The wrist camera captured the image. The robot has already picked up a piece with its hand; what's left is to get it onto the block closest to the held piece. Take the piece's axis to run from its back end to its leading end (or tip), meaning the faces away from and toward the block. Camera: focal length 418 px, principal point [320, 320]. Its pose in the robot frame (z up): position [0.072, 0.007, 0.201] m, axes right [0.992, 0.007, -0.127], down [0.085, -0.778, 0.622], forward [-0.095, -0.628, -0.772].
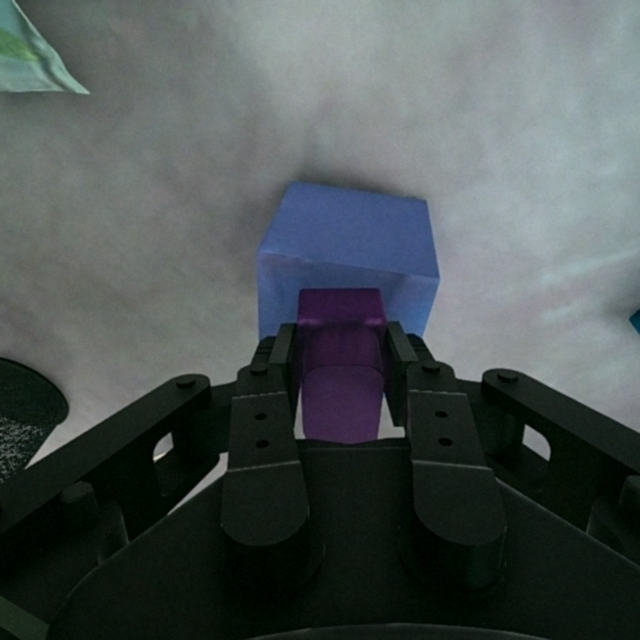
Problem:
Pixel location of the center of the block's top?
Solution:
[338, 335]

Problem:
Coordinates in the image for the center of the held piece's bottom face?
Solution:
[338, 352]

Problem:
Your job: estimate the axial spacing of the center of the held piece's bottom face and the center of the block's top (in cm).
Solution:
0.6 cm

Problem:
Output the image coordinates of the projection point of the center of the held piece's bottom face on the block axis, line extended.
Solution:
[336, 344]

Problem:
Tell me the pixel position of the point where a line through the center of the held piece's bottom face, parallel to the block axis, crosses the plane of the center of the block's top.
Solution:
[339, 343]

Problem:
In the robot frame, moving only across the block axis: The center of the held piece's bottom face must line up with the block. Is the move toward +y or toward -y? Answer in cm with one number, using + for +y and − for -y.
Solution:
0.4

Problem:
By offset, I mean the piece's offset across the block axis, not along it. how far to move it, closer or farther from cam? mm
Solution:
closer, 4 mm

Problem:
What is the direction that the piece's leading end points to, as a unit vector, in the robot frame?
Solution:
[-0.13, -0.02, -0.99]

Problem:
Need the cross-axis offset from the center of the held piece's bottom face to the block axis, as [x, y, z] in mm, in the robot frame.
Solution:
[-0.7, 4.2, 0.0]

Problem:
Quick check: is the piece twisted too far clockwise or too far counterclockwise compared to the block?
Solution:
counterclockwise

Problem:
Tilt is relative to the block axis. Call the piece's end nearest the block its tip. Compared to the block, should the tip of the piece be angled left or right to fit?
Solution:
Right.

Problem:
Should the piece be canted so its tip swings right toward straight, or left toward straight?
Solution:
Right

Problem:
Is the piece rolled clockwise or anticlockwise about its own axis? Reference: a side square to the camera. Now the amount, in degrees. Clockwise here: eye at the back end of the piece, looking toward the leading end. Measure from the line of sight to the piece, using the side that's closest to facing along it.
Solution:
clockwise, 3°
